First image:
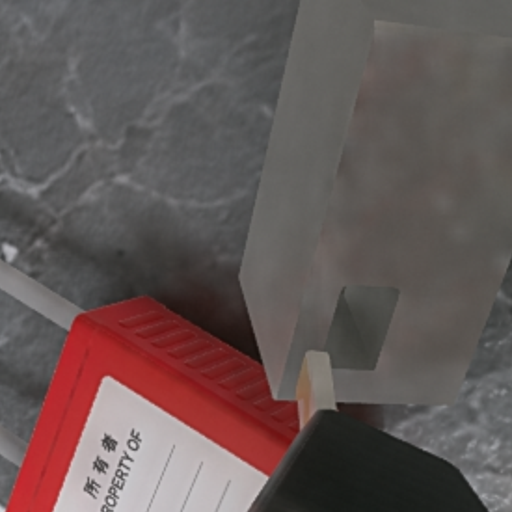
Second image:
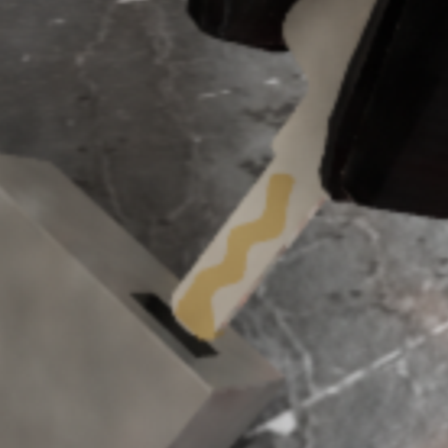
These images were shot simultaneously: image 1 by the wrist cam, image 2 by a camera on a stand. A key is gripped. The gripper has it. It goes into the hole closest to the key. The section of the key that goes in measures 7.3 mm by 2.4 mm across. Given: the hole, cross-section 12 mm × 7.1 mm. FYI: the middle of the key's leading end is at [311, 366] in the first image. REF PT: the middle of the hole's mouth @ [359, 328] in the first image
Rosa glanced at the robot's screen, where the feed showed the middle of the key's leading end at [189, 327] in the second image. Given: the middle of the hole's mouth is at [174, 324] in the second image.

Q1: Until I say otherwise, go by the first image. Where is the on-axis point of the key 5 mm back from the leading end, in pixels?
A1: [314, 396]

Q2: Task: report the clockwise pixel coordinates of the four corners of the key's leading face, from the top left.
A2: [307, 342], [328, 344], [314, 390], [294, 388]

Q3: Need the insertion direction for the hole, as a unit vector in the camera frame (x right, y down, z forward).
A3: [-0.19, -0.61, 0.77]

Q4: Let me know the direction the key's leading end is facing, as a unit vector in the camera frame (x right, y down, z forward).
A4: [-0.04, -0.63, 0.78]

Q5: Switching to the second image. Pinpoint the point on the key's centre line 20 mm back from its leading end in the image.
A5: [291, 194]

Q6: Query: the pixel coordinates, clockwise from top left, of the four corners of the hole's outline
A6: [127, 292], [153, 292], [220, 355], [196, 357]

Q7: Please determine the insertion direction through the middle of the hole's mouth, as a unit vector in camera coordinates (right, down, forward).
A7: [-0.55, 0.76, 0.36]

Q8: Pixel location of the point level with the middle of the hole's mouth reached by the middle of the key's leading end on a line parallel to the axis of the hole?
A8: [174, 345]

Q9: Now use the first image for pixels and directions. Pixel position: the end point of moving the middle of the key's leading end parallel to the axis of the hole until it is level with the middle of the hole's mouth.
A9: [306, 351]

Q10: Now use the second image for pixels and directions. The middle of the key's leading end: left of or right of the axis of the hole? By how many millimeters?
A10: Right, 2 mm

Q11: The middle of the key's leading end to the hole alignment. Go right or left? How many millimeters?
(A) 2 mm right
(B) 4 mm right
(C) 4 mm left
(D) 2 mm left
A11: D

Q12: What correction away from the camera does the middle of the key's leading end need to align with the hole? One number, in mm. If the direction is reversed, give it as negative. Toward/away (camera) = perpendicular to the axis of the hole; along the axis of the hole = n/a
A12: 6

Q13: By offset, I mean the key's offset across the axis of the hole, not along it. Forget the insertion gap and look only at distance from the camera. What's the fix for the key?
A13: Move it away from the camera.

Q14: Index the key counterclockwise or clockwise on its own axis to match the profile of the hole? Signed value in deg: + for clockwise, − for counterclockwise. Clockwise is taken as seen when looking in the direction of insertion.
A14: 1

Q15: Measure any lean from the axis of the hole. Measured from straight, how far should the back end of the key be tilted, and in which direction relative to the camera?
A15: 8°, away from the camera

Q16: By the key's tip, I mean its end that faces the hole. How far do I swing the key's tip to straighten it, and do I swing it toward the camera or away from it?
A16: 8°, toward the camera

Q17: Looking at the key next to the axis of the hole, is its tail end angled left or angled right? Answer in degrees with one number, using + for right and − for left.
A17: -1

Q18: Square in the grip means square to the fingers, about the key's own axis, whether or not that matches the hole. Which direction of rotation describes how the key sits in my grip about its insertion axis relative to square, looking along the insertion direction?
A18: Counterclockwise

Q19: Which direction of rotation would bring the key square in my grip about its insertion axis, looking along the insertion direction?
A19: Clockwise
